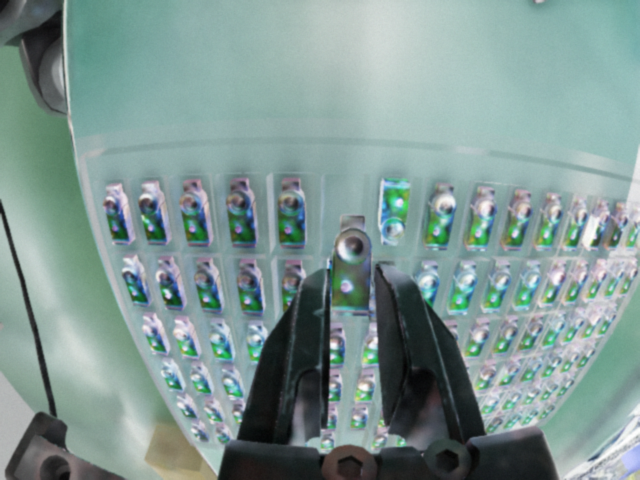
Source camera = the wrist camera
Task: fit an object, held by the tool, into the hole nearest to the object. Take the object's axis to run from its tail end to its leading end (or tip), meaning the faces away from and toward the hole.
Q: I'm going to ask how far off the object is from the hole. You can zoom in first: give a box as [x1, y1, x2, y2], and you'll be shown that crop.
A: [210, 150, 460, 400]
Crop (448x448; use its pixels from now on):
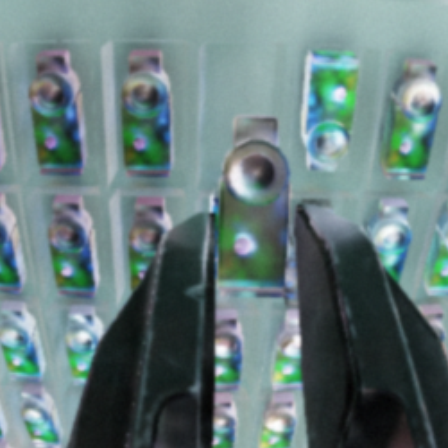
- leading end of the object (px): (252, 201)
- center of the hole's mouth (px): (240, 120)
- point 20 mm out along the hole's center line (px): (246, 155)
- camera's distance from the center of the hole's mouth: 14.4 cm
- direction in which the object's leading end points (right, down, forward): [0.04, -0.11, 0.99]
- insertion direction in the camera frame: [0.00, -0.45, 0.89]
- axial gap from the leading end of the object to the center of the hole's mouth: 40 mm
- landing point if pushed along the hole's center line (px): (239, 120)
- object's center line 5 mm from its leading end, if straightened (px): (254, 215)
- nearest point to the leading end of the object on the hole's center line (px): (253, 202)

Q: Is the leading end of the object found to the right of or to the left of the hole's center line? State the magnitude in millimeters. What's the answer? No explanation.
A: 0 mm

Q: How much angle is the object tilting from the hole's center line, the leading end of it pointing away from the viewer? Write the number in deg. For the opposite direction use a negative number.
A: 21

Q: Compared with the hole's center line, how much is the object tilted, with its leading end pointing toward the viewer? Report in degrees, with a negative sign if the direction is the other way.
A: -21

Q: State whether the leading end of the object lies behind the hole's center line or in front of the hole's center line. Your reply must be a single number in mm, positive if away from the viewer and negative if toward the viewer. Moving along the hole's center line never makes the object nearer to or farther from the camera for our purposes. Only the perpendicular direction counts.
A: 0
